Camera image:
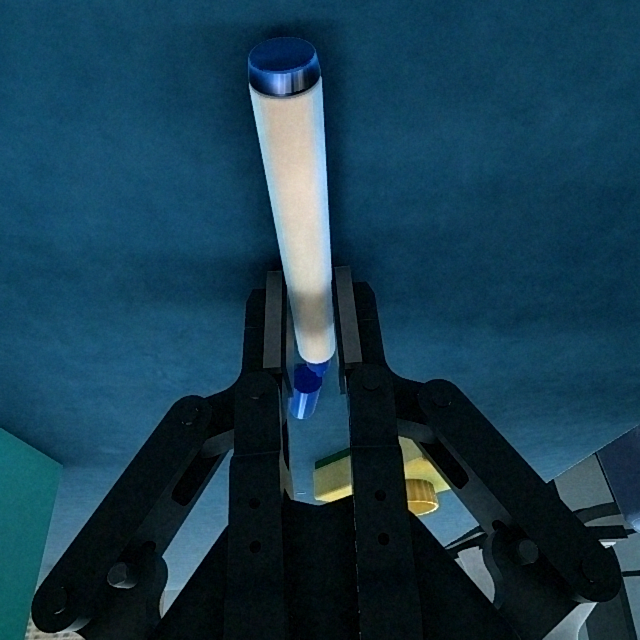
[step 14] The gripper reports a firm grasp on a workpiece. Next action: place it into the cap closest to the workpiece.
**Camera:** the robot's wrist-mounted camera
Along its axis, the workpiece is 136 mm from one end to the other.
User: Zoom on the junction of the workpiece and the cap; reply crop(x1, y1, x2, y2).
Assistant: crop(250, 320, 350, 420)
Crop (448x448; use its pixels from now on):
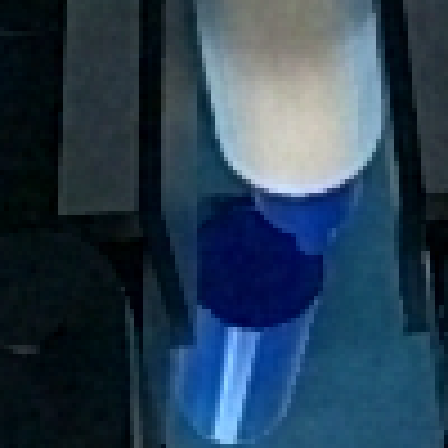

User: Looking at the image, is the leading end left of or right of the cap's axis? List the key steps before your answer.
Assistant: Leading end at (313, 236), cap at (254, 266)
Gap along the axis ≈ 6.5 mm
Pushed straight in, it lands at (306, 266)
Its miss has a component of 51.7 px right
Scale that way ≈ 9.92 px/mm
Offset = 51.7 / 9.92 = 5.2 mm
Answer: right

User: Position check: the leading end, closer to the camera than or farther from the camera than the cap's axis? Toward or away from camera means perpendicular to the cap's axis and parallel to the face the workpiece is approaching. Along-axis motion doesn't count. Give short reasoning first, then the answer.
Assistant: Leading end at (313, 236), cap at (254, 266)
Gap along the axis ≈ 6.5 mm
Pushed straight in, it lands at (306, 266)
Its miss has a component of 9.0 px farther from the camera
Scale that way ≈ 8.83 px/mm
Offset = 9.0 / 8.83 = 1.0 mm
Answer: farther

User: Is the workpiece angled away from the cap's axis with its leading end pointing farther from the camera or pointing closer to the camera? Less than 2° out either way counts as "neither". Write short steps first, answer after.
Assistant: Leading end at (313, 236)
30 mm back along its center line: (294, 78)
If it were straight, that would be at (348, 70)
The difference has a component of 14.9 px closer to the camera
At about 9.68 px/mm, that's 14.9 / 9.68 = 1.5 mm
Its back end leans asin(1.5 / 30) = 3° that way, so its leading end points farther from the camera
Answer: farther
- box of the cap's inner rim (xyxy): [189, 209, 318, 325]
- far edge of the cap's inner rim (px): (265, 209)
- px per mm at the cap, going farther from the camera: 8.9
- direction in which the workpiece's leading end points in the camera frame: [0.05, 0.55, 0.83]
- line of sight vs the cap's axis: 28°
